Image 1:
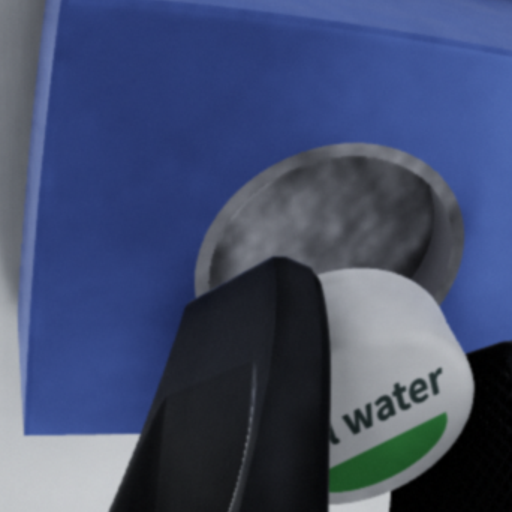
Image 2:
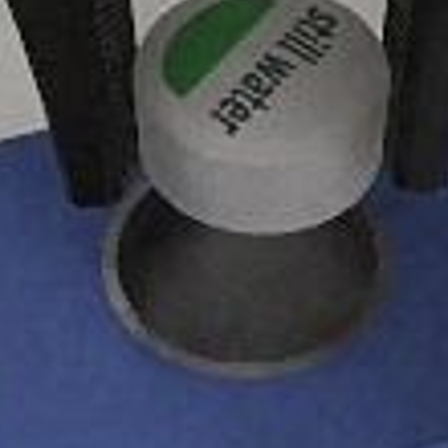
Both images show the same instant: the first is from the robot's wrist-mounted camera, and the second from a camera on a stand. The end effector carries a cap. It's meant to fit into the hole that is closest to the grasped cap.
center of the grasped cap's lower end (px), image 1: (336, 364)
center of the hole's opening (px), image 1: (333, 268)
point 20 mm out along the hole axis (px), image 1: (376, 355)
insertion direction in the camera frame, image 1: [-0.29, -0.65, 0.70]
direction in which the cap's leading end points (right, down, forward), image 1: [-0.29, -0.65, 0.70]
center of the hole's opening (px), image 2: (247, 253)
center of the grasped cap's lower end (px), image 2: (261, 139)
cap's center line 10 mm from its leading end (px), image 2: (262, 77)
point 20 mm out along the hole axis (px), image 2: (247, 150)
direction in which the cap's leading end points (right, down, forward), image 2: [-0.03, 0.47, 0.88]
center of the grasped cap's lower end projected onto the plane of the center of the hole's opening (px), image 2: (260, 224)
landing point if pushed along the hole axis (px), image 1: (304, 290)
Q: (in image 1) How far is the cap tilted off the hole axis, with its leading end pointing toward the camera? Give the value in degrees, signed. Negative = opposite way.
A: 0
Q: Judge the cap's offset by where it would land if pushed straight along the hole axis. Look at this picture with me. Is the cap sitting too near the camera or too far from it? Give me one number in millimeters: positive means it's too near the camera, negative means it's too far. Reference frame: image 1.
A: -1.6 mm
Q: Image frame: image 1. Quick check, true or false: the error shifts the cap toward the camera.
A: False
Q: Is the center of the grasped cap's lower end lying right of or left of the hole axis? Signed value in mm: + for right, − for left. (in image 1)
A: -5.3
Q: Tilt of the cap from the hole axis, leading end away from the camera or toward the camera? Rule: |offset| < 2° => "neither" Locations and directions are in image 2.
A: neither
